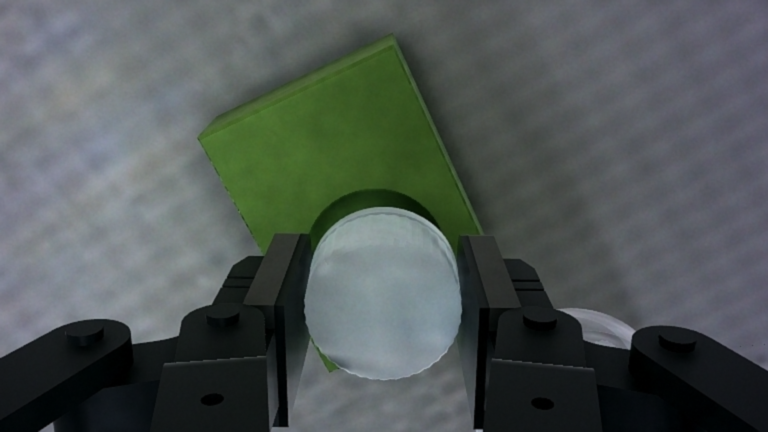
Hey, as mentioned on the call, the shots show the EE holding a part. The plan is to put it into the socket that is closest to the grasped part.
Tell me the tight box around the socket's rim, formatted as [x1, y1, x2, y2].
[305, 189, 445, 319]
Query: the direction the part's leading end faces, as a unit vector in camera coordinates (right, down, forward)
[0.03, -0.35, 0.94]
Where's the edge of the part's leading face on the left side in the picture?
(309, 274)
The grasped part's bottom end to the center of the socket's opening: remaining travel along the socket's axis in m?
0.0362 m
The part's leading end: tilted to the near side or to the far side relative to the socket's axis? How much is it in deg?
1 degree to the near side
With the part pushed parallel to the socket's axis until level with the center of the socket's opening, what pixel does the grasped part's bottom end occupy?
(384, 217)
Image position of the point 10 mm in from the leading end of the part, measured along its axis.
(382, 298)
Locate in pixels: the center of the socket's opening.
(375, 256)
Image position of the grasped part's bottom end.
(383, 277)
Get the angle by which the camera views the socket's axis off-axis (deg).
23
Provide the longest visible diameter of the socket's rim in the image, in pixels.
140
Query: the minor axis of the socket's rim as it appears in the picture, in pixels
131
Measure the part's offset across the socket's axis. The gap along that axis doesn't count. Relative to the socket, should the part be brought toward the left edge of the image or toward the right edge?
It should be brought toward the left edge.
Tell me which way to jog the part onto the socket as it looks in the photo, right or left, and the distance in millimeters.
Left, 2.0 millimeters
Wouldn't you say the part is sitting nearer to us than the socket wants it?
Yes
